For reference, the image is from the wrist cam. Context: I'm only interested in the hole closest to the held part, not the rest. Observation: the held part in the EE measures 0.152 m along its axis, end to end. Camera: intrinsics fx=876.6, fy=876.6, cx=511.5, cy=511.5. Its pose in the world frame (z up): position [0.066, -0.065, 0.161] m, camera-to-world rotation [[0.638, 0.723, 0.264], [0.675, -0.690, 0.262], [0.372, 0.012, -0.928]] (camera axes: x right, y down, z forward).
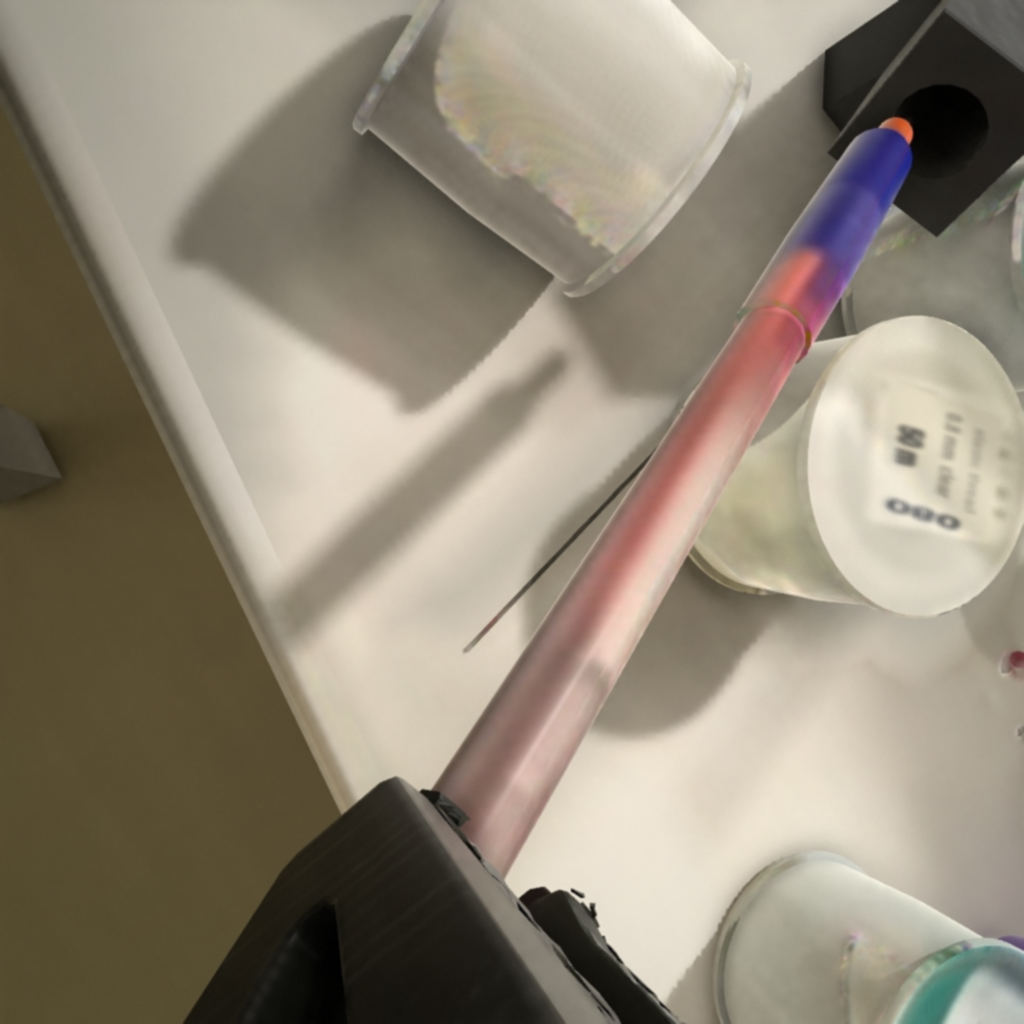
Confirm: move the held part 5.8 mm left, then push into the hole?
No. That move goes the wrong way. Shift the held part 5.8 mm right. Then guide it straight in.

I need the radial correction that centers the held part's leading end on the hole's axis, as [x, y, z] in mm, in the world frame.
[5.8, 0.5, 1.4]

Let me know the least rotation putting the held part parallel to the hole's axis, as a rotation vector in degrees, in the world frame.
[1, 0, 0]

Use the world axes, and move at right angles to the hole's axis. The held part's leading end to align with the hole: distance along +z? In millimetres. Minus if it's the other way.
1.4

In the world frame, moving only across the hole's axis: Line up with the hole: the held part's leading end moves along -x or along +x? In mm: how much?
+x, 5.8 mm

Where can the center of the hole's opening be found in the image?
(936, 133)

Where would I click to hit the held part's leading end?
(896, 131)

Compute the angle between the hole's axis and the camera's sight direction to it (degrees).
23°

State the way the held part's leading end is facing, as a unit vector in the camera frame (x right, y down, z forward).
[0.49, -0.65, 0.58]

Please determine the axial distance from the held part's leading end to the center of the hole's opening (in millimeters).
9.2 mm

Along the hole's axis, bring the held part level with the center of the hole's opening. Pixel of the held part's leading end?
(910, 109)

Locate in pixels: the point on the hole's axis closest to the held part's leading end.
(923, 155)
